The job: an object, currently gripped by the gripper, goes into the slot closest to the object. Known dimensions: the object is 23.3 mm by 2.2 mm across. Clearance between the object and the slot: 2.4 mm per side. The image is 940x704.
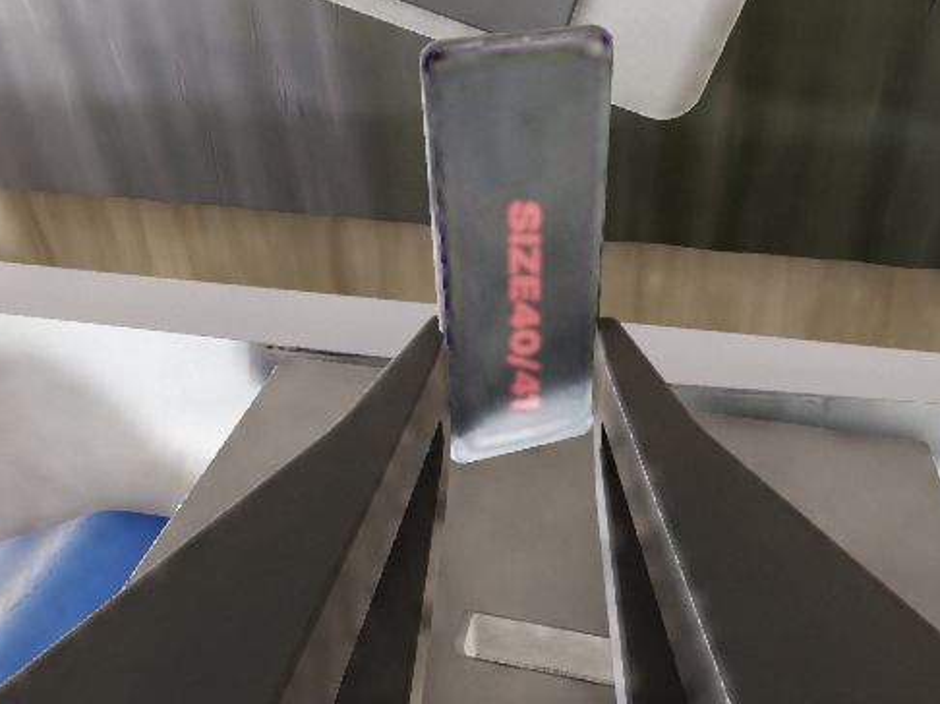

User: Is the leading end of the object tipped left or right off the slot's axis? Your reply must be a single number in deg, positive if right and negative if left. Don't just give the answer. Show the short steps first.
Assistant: Leading end at [522, 444]
50 mm back along its center line: [520, 169]
If it were straight, that would be at [518, 164]
The difference has a component of 2.1 px right
At about 7.85 px/mm, that's 2.1 / 7.85 = 0.3 mm
Its tail end leans asin(0.3 / 50) = 0° that way
=> 0
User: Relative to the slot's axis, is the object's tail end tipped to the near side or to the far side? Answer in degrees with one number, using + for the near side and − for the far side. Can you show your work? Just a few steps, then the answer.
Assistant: If it were straight, the object would be seen about 42° from end-on
It's seen about 41° from end-on
Its tail end leans 42 - 41 = 1° to the near side, so its leading end points to the far side
=> 1
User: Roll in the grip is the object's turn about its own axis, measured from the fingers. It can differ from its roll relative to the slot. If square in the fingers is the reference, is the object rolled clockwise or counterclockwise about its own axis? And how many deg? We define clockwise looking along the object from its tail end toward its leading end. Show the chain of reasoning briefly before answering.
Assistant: Across its leading end, its midline runs from [451, 462] to [590, 428]
Square in the fingers, that would run from [450, 444] to [595, 445]
So it's rolled about 17° counterclockwise
=> 17° counterclockwise
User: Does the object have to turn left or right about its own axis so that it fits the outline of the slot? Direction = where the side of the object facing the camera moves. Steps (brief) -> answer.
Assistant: Across its leading end, its midline runs from [451, 462] to [590, 428]
Matched to the slot, that would run from [452, 434] to [595, 456]
So it's rolled about 27° right
=> Left
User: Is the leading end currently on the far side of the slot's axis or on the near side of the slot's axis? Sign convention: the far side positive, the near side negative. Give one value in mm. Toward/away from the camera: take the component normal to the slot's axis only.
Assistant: 12.0
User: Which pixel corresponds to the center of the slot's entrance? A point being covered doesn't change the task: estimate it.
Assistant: [550, 649]
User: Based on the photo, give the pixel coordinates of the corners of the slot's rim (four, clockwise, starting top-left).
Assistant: [472, 612], [638, 644], [636, 689], [461, 654]
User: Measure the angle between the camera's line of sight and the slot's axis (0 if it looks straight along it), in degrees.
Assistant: 30
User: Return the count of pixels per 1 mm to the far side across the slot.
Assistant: 6.4
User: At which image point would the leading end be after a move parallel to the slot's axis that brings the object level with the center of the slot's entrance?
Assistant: [524, 578]
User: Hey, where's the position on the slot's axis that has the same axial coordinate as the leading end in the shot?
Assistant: [552, 512]
